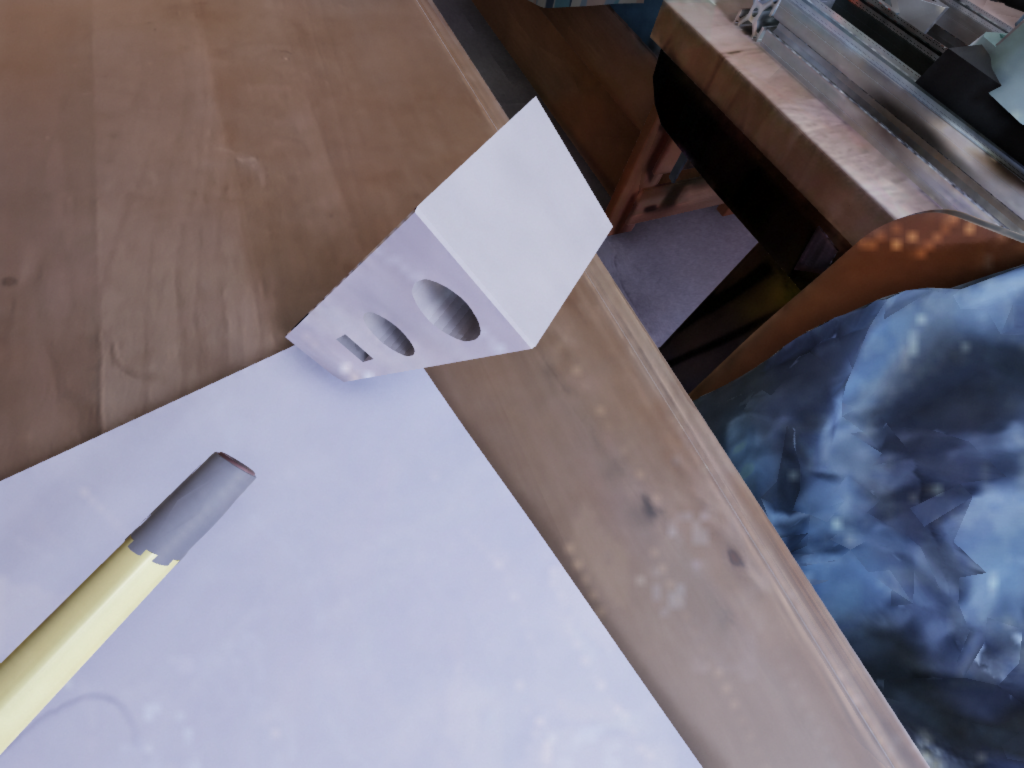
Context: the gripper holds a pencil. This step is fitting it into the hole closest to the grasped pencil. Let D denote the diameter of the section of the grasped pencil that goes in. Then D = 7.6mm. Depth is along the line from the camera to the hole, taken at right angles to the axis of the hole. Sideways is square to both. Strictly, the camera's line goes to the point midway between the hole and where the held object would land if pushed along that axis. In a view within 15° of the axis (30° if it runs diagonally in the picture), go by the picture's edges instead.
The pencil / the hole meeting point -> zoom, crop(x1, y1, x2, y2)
crop(40, 110, 600, 670)
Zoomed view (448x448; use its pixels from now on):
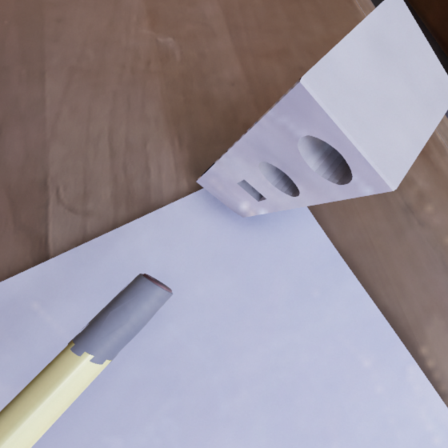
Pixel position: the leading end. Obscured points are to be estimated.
[159, 281]
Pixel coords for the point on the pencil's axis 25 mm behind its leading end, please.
[34, 410]
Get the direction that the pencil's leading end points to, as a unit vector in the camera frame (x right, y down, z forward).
[0.50, -0.75, 0.44]
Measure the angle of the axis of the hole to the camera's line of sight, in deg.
69.7°
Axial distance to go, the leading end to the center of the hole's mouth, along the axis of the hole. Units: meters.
0.0325 m
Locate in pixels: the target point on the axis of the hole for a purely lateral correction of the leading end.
[177, 293]
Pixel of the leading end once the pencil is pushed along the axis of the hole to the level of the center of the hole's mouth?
[264, 169]
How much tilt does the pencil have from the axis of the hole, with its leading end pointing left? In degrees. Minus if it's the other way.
-0.7
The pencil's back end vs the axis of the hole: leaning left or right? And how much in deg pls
left, 0.7°
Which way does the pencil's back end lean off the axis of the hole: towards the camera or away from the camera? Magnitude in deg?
towards, 0.4°
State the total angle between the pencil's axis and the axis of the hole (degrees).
0.8°
